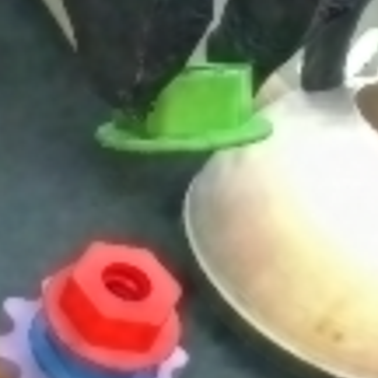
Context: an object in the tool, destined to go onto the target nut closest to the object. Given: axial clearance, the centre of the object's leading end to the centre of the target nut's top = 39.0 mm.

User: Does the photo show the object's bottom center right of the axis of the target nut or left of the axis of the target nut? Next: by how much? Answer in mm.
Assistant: Left, 1.4 mm
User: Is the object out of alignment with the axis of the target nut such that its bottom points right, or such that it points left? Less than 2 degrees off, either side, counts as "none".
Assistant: Right
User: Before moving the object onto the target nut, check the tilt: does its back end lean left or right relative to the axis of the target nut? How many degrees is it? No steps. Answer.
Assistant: Left, 24 degrees
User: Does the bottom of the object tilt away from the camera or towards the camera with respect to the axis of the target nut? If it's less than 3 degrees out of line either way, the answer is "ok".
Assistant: Towards
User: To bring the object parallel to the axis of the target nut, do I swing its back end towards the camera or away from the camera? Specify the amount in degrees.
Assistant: Towards, 19 degrees
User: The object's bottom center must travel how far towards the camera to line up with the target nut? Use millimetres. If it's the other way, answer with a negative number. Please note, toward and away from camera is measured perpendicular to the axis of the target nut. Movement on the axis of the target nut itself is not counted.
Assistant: 1.0
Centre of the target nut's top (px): (127, 280)
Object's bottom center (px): (183, 137)
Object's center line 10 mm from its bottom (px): (182, 85)
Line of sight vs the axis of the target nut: 49 degrees
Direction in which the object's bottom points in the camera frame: [0.06, 0.94, 0.35]
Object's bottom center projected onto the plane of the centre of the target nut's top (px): (123, 275)
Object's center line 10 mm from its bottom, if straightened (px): (202, 94)
